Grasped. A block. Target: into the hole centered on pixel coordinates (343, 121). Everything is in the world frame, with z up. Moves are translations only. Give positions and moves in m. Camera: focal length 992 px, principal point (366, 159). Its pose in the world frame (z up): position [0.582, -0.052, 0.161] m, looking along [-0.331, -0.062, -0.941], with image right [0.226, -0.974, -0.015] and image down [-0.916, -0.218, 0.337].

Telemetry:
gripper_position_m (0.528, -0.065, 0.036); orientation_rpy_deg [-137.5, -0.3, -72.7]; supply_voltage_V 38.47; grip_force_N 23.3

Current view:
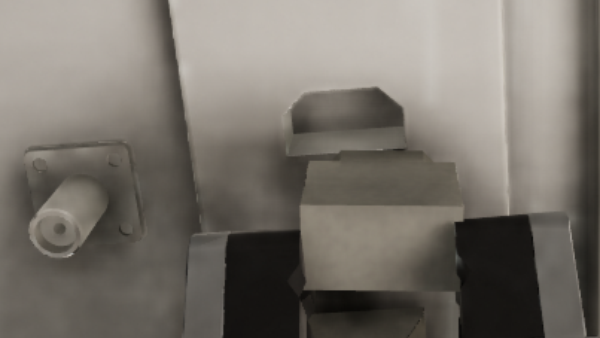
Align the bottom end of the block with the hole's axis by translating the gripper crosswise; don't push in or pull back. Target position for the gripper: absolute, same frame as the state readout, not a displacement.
(0.534, -0.057, 0.036)

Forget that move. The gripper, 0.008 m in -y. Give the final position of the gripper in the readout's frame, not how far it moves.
(0.528, -0.073, 0.036)

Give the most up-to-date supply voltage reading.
38.47 V
